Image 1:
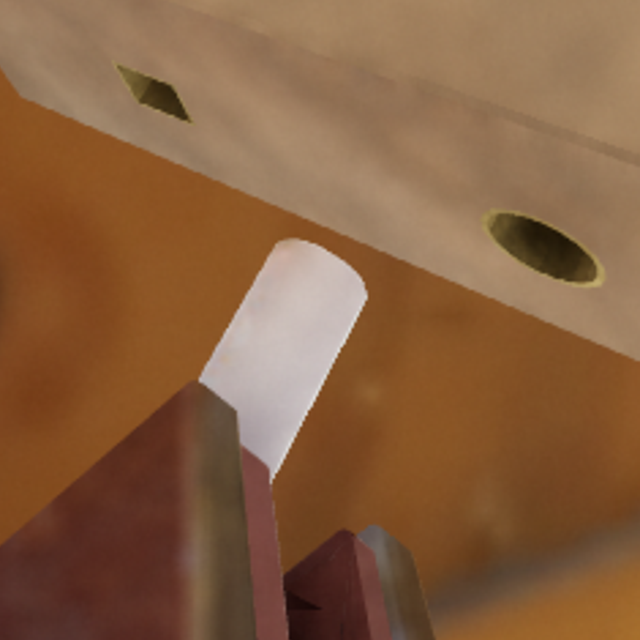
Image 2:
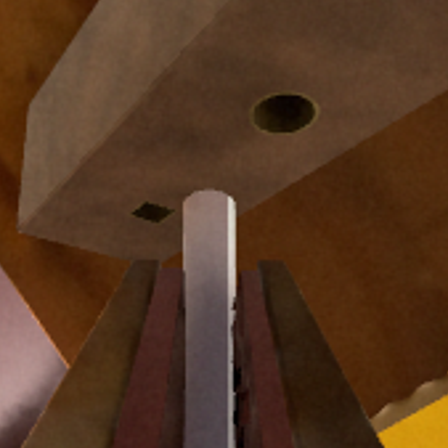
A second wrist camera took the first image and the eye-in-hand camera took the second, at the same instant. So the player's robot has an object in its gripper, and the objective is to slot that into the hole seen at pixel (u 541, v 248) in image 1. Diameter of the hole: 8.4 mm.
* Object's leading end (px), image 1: (324, 265)
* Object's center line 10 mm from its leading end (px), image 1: (252, 396)
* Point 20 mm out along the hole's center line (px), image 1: (417, 525)
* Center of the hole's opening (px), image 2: (283, 114)
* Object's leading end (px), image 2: (209, 201)
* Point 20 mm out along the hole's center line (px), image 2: (288, 252)
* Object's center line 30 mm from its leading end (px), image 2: (207, 408)
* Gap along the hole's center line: 8 mm
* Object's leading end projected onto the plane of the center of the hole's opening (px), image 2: (209, 149)
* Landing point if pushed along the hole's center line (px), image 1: (378, 164)
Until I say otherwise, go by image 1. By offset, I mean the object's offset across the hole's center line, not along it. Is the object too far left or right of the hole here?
left
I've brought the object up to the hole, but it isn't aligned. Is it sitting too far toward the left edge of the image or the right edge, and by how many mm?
The left edge, 13 mm
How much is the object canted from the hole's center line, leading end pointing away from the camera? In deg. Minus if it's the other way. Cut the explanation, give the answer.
0
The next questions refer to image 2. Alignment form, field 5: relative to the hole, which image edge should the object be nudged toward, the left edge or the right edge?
Right edge
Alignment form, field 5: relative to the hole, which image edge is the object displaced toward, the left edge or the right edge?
Left edge
